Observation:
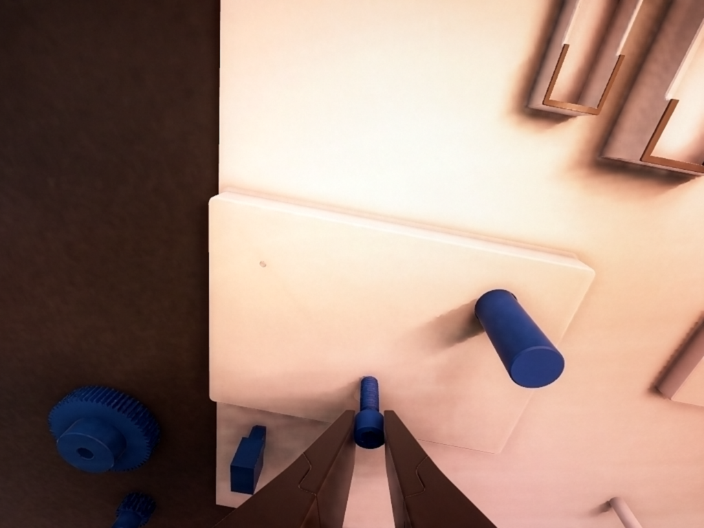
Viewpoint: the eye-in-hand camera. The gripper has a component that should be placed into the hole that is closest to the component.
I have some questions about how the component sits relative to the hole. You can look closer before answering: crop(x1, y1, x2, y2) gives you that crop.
crop(310, 340, 430, 460)
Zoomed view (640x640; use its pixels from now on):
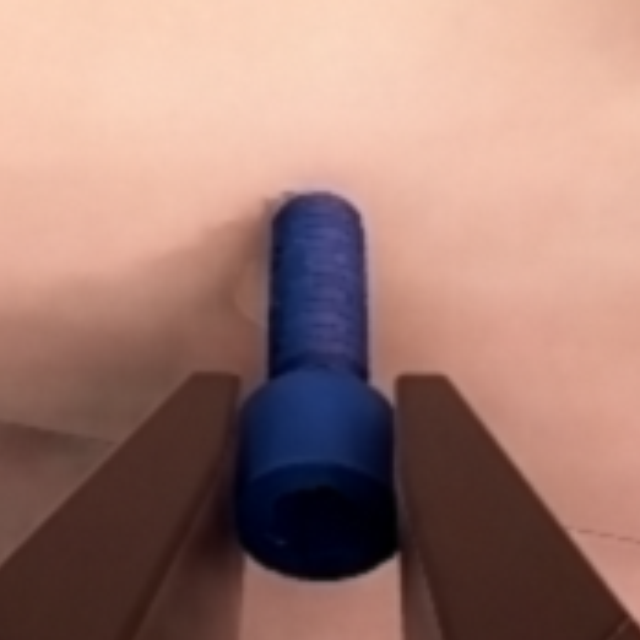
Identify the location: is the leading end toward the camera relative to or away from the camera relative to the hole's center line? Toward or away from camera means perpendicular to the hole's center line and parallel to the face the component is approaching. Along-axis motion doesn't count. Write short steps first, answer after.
Leading end at (318, 228), hole at (286, 291)
Gap along the axis ≈ 1.3 mm
Pushed straight in, it lands at (318, 217)
Its miss has a component of 76.1 px toward the camera
Scale that way ≈ 8.71 px/mm
Offset = 76.1 / 8.71 = 8.7 mm
=> Toward
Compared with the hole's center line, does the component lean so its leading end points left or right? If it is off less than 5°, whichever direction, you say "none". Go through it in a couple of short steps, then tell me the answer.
Leading end at (318, 228)
20 mm back along its center line: (318, 424)
If it were straight, that would be at (313, 421)
The difference has a component of 4.8 px right
At about 13.24 px/mm, that's 4.8 / 13.24 = 0.4 mm
Its rear end leans asin(0.4 / 20) = 1° that way, so its leading end points left
=> none
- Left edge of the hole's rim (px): (235, 288)
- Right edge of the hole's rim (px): (336, 294)
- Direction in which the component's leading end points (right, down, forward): [0.05, -0.40, 0.91]
